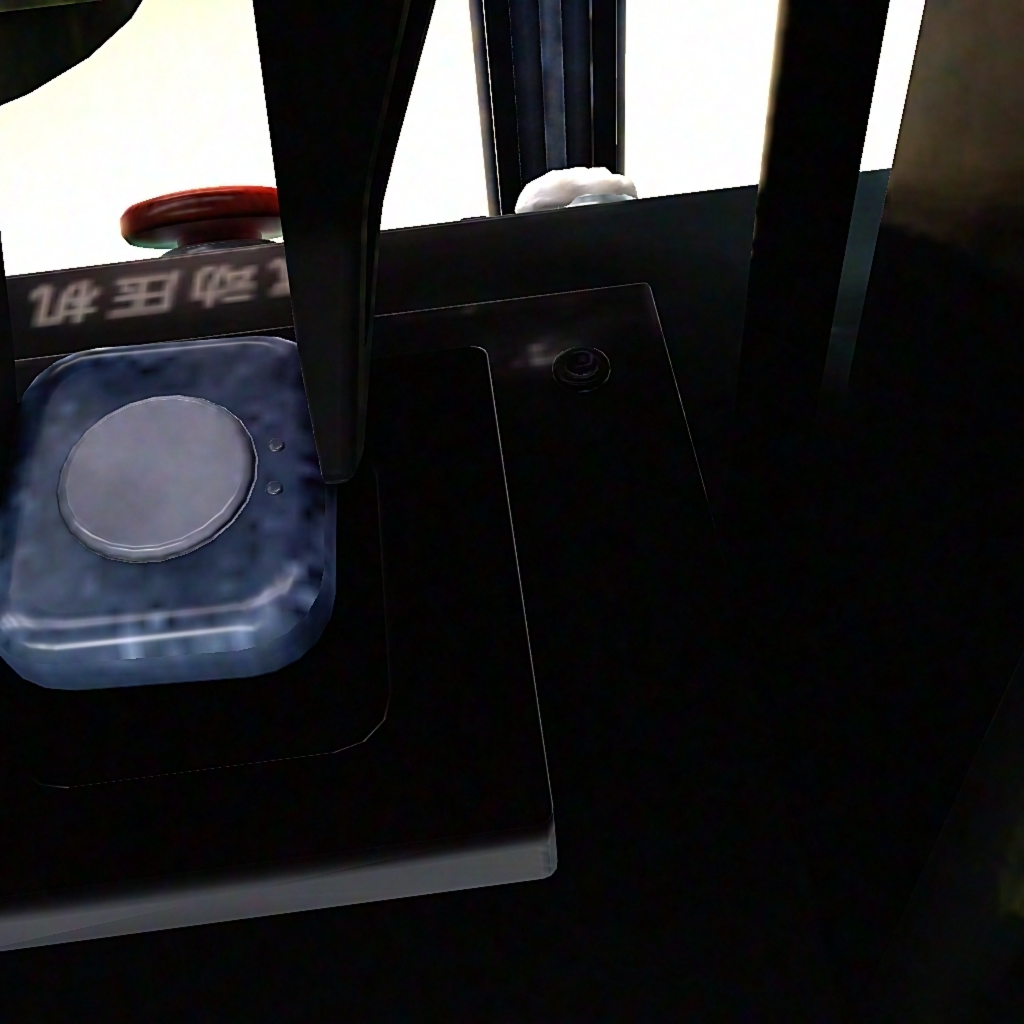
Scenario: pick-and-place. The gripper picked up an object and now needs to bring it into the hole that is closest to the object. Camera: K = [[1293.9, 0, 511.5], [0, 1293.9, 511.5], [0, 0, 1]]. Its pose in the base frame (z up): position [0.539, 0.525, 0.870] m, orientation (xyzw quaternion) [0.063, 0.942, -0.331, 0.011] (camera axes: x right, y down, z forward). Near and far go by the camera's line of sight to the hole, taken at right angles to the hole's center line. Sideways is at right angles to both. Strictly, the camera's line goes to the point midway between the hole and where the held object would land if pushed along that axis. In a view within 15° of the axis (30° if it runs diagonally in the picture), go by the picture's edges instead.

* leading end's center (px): (180, 522)
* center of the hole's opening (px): (203, 587)
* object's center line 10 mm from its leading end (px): (158, 477)
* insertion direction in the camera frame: [0.06, 0.62, 0.78]
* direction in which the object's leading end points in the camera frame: [0.05, 0.53, 0.85]

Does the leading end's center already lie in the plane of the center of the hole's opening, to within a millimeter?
no
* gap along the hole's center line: 10.5 mm
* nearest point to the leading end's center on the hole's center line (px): (182, 537)
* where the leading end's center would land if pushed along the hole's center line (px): (202, 573)
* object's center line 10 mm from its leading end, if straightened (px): (158, 469)

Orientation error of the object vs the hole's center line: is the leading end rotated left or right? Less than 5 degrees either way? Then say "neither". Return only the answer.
neither

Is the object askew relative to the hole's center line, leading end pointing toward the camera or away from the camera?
away

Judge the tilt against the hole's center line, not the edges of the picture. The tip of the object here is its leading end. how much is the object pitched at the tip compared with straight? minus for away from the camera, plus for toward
-6°

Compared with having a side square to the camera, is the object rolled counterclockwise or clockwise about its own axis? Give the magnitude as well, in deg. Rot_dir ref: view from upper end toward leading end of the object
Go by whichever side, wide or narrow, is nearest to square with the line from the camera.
26 degrees clockwise

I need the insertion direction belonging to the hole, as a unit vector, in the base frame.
[0.00, 0.00, -1.00]

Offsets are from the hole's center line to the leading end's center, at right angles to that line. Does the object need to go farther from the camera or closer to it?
Closer to the camera, by 2.3 mm.

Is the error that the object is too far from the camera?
Yes

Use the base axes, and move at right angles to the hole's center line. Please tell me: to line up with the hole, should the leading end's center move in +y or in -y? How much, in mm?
2.3 mm +y

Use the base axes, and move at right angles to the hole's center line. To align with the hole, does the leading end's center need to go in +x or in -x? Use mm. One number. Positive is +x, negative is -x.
-0.3

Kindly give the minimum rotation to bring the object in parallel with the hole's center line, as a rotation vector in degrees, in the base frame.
[6, 0, 0]
